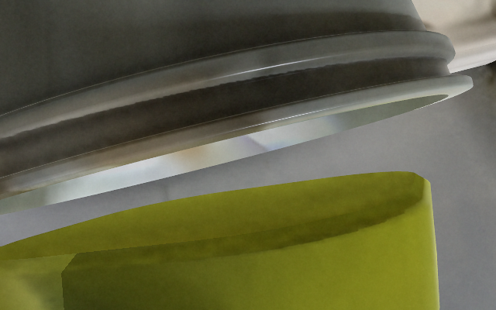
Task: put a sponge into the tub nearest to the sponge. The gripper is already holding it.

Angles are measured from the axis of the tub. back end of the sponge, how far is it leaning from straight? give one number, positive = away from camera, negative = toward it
+2°

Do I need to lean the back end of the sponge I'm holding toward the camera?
Yes.

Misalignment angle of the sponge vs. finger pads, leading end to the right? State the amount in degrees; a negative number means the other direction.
0

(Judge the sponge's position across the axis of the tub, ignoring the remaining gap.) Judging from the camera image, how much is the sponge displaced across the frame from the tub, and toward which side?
1 mm toward the left

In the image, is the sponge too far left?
Yes

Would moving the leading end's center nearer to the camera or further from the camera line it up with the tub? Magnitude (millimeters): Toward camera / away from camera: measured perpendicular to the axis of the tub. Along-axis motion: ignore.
Unclear from this view: probably between 12 mm further and 36 mm further. A closer look or another angle would help.

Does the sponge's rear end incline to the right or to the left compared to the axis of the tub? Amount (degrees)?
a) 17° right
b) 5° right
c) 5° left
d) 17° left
c
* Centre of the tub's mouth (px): (206, 158)
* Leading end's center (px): (215, 206)
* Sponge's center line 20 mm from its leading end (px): (230, 298)
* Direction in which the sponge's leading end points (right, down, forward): [-0.17, -0.99, 0.00]
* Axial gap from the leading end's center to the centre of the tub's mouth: 11 mm
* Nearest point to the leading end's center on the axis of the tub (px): (217, 200)
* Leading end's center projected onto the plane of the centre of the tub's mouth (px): (201, 155)
